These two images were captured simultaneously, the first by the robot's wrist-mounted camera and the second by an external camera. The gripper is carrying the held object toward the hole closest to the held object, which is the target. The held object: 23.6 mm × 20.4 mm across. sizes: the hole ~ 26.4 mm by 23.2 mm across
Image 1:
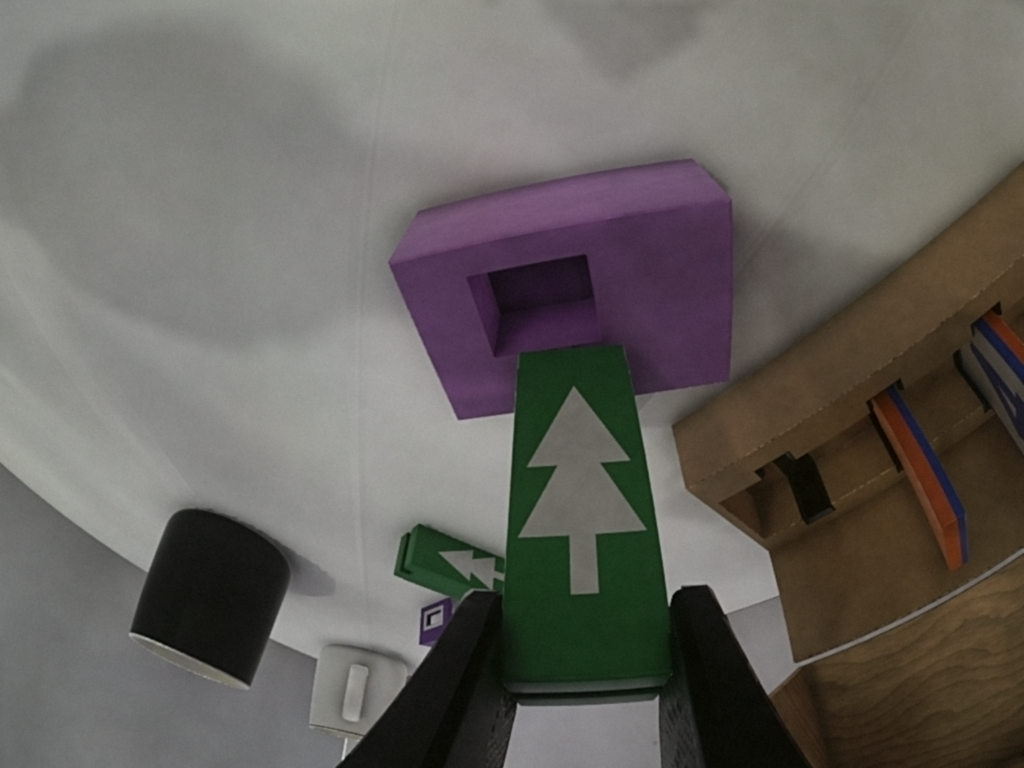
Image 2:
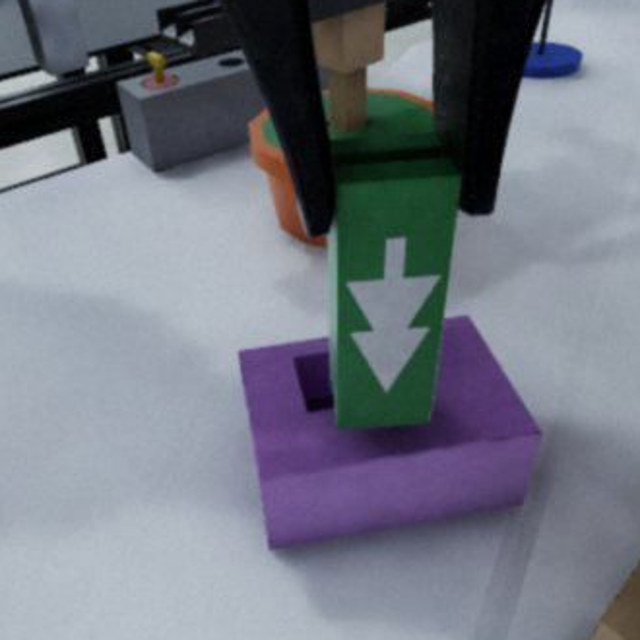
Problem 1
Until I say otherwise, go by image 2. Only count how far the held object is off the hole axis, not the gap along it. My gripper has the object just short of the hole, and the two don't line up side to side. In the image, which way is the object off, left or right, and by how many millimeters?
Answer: Right, 9 mm
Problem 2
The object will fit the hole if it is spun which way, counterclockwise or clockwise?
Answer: counterclockwise
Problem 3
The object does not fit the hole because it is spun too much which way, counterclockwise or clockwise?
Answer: clockwise
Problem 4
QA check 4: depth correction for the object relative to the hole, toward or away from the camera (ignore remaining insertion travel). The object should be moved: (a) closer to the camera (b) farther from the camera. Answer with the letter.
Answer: b
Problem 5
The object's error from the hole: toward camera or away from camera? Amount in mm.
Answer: Toward camera, 15 mm.
